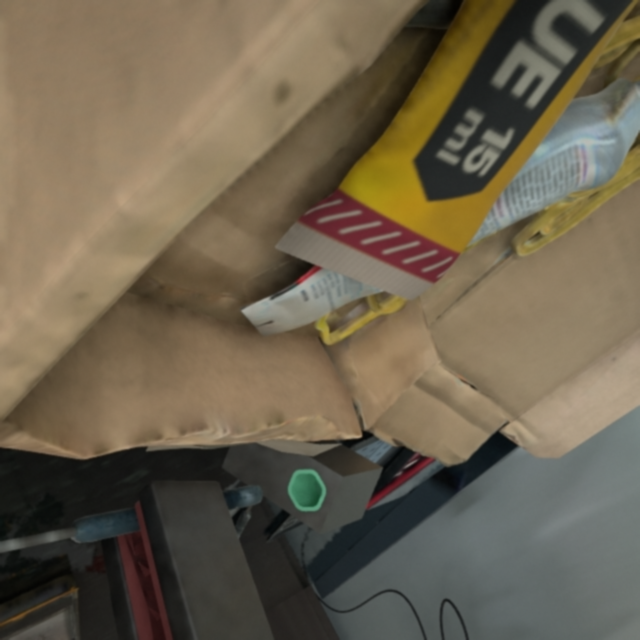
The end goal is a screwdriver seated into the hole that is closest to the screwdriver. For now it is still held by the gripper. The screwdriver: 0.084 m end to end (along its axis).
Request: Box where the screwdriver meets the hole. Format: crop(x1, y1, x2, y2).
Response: crop(200, 370, 370, 540)
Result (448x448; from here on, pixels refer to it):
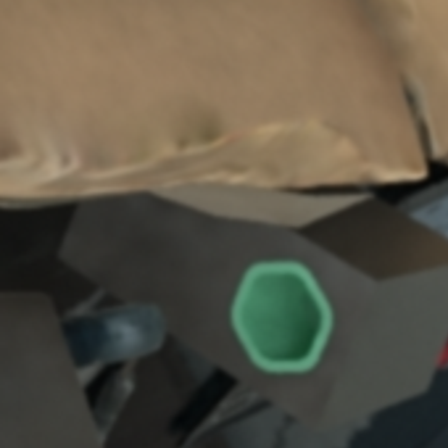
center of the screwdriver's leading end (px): (154,326)
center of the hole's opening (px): (280,316)
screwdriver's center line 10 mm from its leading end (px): (82,340)
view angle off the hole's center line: 31.1 degrees
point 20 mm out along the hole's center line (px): (185,339)
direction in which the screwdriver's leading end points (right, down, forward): [0.58, 0.10, 0.81]
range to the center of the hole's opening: 18.9 cm
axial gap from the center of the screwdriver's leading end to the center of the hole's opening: 31.6 mm
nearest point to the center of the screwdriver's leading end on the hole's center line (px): (119,355)
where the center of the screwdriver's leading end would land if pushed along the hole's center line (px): (311,291)
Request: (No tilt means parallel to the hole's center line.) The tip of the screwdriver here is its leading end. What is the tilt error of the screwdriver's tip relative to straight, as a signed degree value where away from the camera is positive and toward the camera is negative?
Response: -6.5°
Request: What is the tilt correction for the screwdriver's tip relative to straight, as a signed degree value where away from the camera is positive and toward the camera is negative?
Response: +6.5°
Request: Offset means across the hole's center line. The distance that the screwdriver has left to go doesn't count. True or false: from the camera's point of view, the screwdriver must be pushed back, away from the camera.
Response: True
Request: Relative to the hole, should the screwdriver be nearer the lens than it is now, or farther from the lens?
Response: Farther
